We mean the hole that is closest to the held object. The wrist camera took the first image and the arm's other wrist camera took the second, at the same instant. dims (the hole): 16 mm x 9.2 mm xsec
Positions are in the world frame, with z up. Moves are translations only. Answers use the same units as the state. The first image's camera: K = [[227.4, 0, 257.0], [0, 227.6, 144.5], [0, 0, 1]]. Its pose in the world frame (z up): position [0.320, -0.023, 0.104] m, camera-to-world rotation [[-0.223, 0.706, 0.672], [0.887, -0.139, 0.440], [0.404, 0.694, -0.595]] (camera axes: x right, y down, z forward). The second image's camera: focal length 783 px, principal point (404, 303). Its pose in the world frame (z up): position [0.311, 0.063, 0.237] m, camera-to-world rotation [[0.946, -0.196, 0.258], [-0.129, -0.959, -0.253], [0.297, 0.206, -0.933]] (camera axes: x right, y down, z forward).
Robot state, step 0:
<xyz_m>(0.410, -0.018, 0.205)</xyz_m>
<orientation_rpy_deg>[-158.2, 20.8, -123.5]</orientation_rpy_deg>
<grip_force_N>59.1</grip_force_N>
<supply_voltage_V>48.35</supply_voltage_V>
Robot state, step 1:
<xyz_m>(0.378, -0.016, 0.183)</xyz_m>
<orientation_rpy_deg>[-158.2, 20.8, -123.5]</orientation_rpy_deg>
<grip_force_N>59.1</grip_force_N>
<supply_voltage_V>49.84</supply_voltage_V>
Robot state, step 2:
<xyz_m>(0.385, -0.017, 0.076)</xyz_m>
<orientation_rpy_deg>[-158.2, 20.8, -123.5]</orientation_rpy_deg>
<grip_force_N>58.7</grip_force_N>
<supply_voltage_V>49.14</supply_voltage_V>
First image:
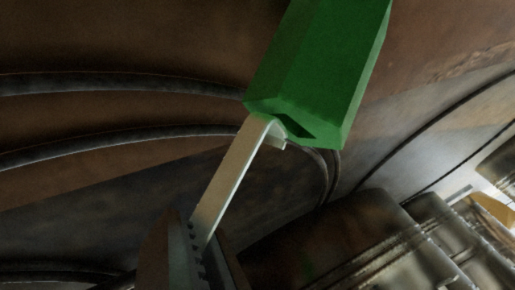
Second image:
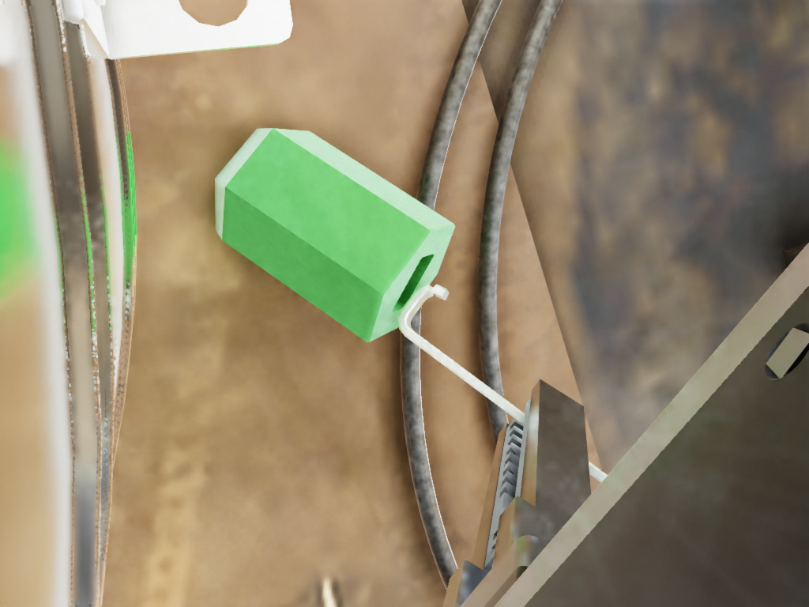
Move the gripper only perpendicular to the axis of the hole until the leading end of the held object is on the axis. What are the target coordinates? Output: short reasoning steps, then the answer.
Now at (0.385, -0.017, 0.076)
Move by (0.001, 0.005, 0.004)
x: 0.385 + 0.001 = 0.386
y: -0.017 + 0.005 = -0.012
z: 0.076 + 0.004 = 0.080
Final answer: (0.386, -0.012, 0.080)

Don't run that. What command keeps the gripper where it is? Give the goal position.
(0.385, -0.017, 0.076)
